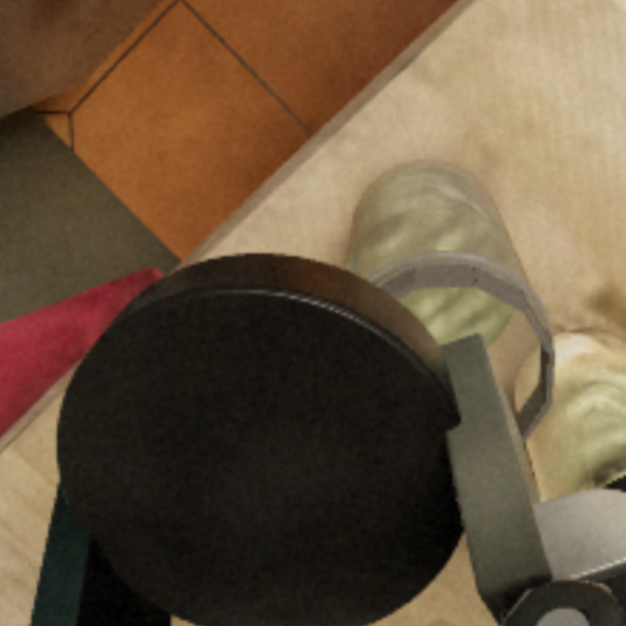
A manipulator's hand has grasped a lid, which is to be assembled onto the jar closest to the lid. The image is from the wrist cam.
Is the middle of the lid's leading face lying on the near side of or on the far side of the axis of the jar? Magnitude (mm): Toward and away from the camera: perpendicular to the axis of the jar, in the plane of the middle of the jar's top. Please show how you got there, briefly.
Leading end at (271, 437), jar at (446, 383)
Gap along the axis ≈ 56.5 mm
Pushed straight on, it lands at (309, 284)
Its miss has a component of 94.0 px to the near side
Scale that way ≈ 4.73 px/mm
Offset = 94.0 / 4.73 = 19.9 mm
Answer: near side, 19.9 mm
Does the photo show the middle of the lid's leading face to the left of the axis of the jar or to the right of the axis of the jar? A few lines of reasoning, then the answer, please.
Leading end at (271, 437), jar at (446, 383)
Gap along the axis ≈ 56.5 mm
Pushed straight on, it lands at (309, 284)
Its miss has a component of 140.1 px left
Scale that way ≈ 5.21 px/mm
Offset = 140.1 / 5.21 = 26.9 mm
Answer: left
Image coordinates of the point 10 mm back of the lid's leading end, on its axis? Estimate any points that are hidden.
(260, 477)
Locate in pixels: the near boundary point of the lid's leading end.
(270, 252)
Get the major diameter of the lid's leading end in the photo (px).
385 px
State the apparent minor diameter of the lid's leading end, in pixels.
328 px
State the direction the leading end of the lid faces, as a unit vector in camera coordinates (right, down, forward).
[0.04, -0.20, 0.98]
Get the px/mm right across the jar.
5.1
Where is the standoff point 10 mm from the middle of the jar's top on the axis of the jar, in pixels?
(449, 407)
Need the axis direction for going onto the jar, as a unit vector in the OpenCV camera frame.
[0.03, -0.22, 0.97]
